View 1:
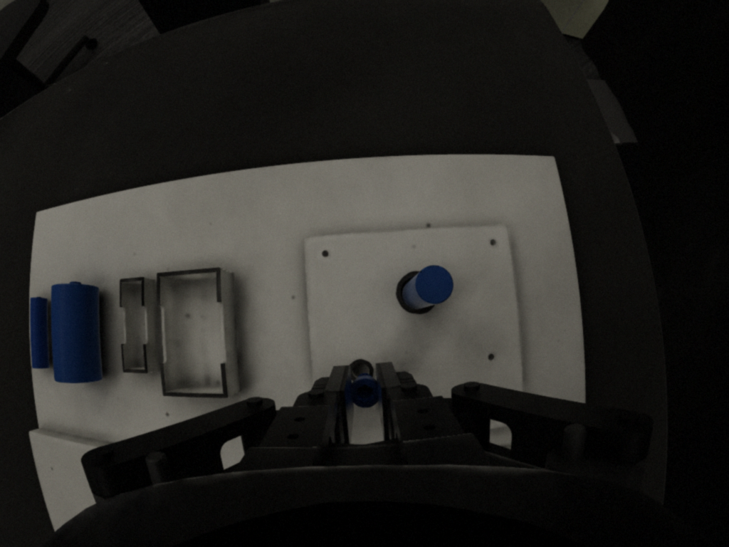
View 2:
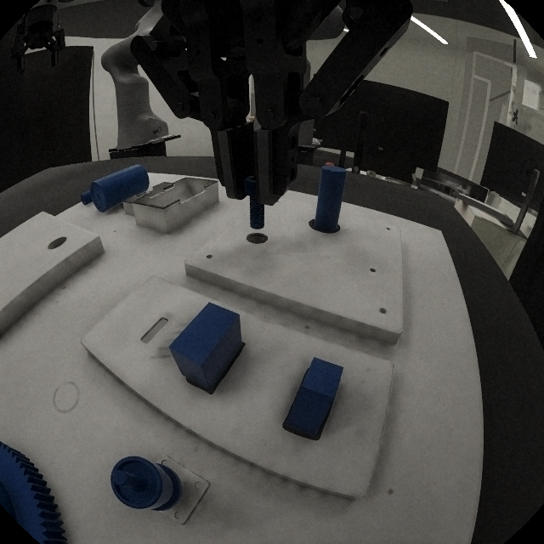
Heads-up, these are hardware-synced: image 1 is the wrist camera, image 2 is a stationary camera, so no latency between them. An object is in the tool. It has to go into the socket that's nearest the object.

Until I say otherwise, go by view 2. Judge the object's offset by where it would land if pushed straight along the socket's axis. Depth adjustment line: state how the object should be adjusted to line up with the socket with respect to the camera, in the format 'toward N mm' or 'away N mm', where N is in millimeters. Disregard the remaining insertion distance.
away 3.9 mm

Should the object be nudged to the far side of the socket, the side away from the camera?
Yes
